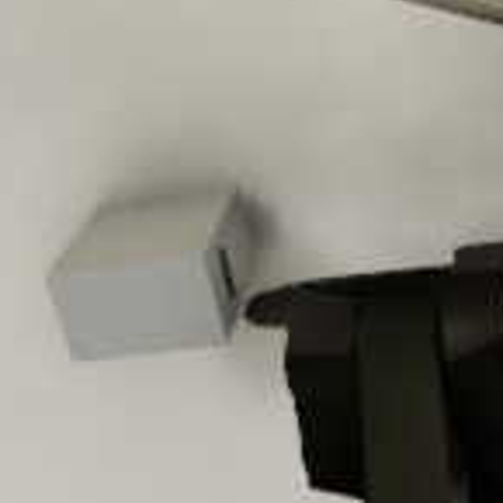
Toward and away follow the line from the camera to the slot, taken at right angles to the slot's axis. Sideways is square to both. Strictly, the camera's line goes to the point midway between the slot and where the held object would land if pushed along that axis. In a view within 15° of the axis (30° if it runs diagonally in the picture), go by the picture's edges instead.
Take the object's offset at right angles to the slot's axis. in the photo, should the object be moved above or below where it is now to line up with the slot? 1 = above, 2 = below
1
